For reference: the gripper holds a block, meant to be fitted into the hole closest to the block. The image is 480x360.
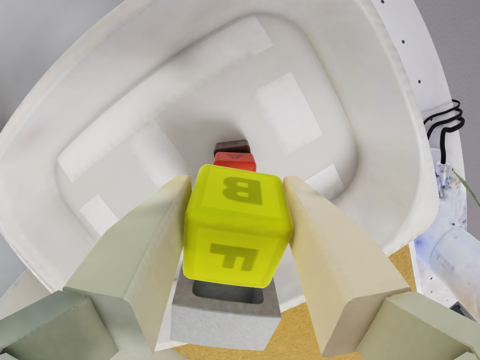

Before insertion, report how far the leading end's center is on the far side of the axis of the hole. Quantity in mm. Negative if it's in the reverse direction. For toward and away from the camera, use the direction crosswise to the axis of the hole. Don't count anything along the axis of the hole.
-17.3

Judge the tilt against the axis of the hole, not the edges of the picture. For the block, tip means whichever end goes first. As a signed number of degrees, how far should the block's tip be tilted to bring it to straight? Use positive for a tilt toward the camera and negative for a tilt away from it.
+11°

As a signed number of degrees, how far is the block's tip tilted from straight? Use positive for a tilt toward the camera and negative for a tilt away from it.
-11°

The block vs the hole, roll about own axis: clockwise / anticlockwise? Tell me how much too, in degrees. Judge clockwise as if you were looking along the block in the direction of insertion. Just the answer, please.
clockwise, 1 deg

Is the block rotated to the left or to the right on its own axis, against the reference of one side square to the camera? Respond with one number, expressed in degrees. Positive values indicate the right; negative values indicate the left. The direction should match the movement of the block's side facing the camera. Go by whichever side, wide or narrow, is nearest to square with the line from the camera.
+7

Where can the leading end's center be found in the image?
[227, 255]

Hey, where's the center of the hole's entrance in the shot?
[228, 276]

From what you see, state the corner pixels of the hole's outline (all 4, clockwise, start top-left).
[198, 251], [257, 260], [264, 304], [191, 295]

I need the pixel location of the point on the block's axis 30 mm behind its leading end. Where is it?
[240, 199]

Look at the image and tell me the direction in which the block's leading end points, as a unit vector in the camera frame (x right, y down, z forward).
[-0.18, 0.84, 0.51]

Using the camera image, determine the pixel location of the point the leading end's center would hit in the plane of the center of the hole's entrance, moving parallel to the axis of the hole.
[217, 296]

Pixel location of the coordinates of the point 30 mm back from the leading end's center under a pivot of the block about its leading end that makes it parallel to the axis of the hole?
[242, 192]

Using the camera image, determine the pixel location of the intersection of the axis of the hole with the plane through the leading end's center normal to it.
[238, 236]

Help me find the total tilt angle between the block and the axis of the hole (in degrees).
11 deg
